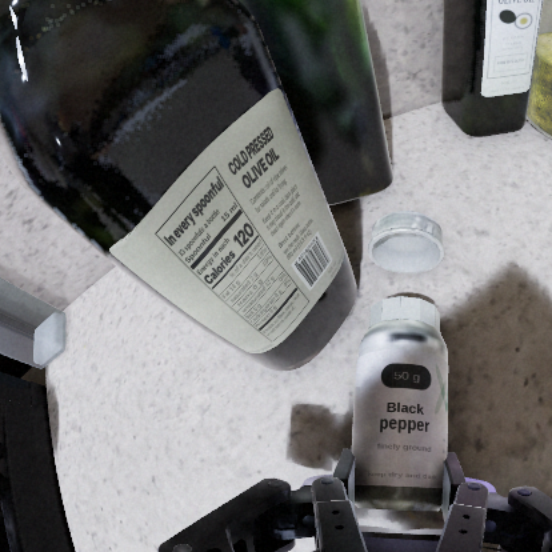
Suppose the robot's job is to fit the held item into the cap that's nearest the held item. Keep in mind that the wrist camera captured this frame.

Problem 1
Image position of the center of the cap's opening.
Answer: (406, 253)
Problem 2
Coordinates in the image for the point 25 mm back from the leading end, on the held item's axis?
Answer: (403, 358)
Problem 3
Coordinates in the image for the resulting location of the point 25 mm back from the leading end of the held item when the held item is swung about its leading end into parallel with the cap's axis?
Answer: (402, 358)
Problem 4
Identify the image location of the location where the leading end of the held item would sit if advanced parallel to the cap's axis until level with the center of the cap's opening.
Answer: (406, 257)
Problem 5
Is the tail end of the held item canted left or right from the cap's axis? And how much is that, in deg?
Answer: 0°
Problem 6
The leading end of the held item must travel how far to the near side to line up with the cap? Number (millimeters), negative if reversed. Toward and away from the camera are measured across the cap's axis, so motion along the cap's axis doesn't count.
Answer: +4.5
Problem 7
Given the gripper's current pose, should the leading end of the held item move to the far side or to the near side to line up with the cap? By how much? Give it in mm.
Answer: Near side, 4.5 mm
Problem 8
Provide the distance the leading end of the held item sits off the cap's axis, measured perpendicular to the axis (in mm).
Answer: 4.5 mm
